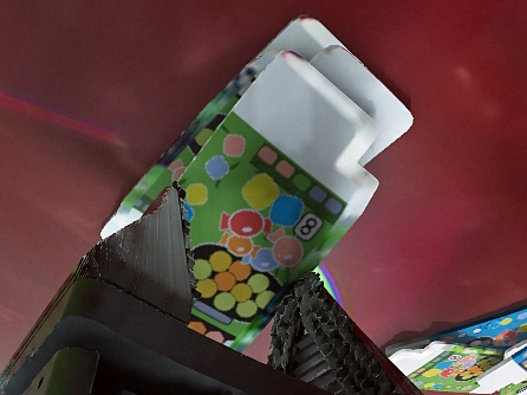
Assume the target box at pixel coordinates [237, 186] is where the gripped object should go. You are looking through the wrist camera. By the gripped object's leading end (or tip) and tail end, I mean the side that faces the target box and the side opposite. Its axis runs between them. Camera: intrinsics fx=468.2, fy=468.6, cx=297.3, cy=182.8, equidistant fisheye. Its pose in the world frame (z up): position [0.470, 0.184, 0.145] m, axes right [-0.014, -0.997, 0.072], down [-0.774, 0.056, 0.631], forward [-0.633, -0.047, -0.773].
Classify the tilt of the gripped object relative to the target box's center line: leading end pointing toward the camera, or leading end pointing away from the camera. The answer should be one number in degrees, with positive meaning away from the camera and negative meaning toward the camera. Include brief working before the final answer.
Leading end at (232, 249)
10 mm back along its center line: (236, 262)
If it were straight, that would be at (231, 271)
The difference has a component of 6.7 px toward the camera
At about 1.93 px/mm, that's 6.7 / 1.93 = 3.5 mm
Its tail end leans asin(3.5 / 10) = 20° that way, so its leading end points away from the camera
Answer: 20
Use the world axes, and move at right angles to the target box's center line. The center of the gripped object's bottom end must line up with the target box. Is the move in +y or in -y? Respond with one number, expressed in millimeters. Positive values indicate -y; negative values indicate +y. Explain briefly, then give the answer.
Move right ≈ 1.1 mm, along [-0.13, -0.99, 0.00]
Move away from the camera ≈ -6.4 mm, along [-0.99, 0.13, 0.00]
y: 1.1 × -0.99 + -6.4 × 0.13 = -1.9 mm
Answer: 1.9
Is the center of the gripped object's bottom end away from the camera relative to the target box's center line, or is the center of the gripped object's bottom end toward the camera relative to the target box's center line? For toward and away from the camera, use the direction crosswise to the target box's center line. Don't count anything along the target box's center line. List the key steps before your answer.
Leading end at (232, 249), target box at (237, 186)
Gap along the axis ≈ 27.3 mm
Pushed straight on, it lands at (234, 198)
Its miss has a component of 12.6 px away from the camera
Scale that way ≈ 1.95 px/mm
Offset = 12.6 / 1.95 = 6.5 mm
Answer: away
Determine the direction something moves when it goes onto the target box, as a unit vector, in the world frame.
[0.00, 0.00, -1.00]
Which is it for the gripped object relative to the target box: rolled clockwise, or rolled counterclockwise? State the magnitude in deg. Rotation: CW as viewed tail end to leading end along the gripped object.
0°
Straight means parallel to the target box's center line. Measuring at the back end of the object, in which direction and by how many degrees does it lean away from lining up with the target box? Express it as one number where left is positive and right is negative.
-9°
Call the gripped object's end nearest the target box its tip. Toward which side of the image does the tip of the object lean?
Left
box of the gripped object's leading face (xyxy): [77, 60, 375, 380]
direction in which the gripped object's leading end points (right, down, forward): [-0.27, -0.32, 0.91]
